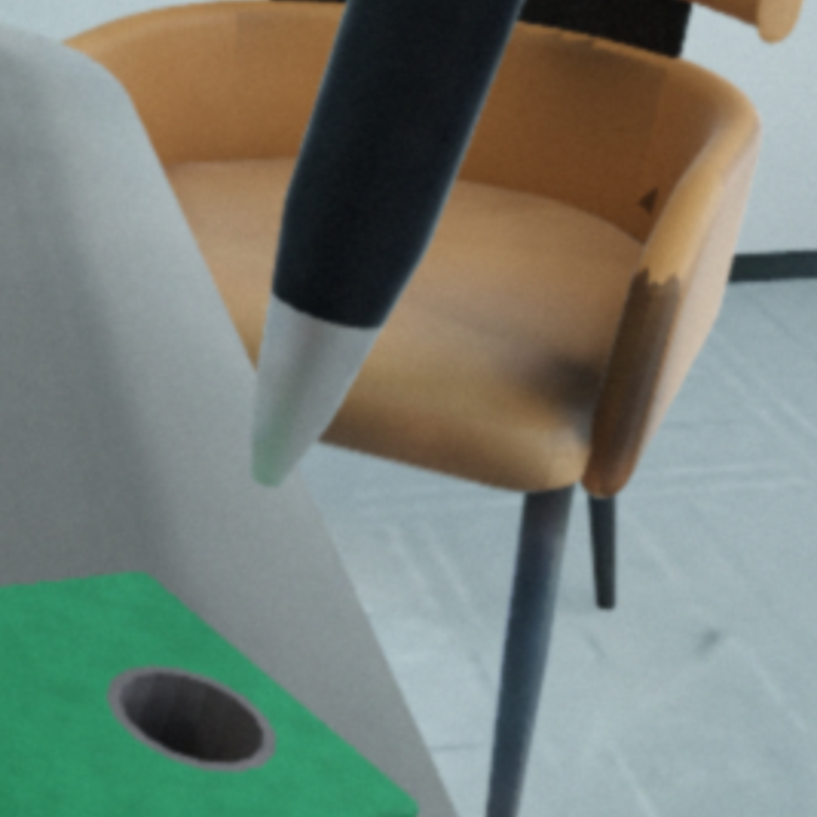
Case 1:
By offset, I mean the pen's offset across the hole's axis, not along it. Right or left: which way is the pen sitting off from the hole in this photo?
left

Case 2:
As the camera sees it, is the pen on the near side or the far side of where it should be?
the far side

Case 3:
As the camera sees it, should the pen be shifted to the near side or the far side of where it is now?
the near side

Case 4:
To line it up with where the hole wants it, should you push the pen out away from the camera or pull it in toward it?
Pull in

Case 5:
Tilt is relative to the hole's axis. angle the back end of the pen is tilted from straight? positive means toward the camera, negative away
+2°
